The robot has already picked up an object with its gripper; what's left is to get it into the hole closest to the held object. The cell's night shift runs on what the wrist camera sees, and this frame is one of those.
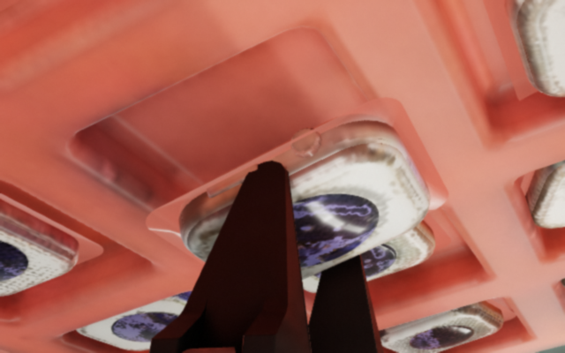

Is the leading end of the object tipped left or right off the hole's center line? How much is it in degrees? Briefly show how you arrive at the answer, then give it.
Leading end at (302, 193)
10 mm back along its center line: (315, 234)
If it were straight, that would be at (308, 236)
The difference has a component of 7.1 px right
At about 5.11 px/mm, that's 7.1 / 5.11 = 1.4 mm
Its back end leans asin(1.4 / 10) = 8° that way, so its leading end points left
Answer: Left, 8°
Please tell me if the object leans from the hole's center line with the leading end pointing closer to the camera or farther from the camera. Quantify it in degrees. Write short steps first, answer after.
Leading end at (302, 193)
10 mm back along its center line: (315, 234)
If it were straight, that would be at (308, 236)
The difference has a component of 0.9 px closer to the camera
At about 2.4 px/mm, that's 0.9 / 2.4 = 0.4 mm
Its back end leans asin(0.4 / 10) = 2° that way, so its leading end points farther from the camera
Answer: Farther, 2°
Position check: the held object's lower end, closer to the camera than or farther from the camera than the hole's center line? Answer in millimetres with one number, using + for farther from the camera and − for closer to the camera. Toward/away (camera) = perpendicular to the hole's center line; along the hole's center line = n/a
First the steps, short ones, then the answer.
Leading end at (302, 193), hole at (254, 160)
Gap along the axis ≈ 9.7 mm
Pushed straight in, it lands at (297, 154)
Its miss has a component of 1.0 px closer to the camera
Scale that way ≈ 2.7 px/mm
Offset = 1.0 / 2.7 = 0.4 mm
Answer: -0.4
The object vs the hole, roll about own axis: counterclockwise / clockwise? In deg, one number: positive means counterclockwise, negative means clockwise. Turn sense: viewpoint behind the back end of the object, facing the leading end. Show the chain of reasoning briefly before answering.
Across its leading end, its midline runs from (209, 238) to (403, 144)
Matched to the hole, that would run from (212, 240) to (401, 141)
So it's rolled about 3° clockwise
Answer: -3
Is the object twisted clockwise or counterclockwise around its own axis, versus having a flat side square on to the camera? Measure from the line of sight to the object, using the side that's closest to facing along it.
Counterclockwise
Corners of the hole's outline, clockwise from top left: (50, 143), (315, 16), (426, 174), (217, 250)
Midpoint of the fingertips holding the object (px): (310, 207)
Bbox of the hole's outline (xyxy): [50, 16, 426, 250]
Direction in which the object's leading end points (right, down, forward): [-0.24, -0.78, 0.58]
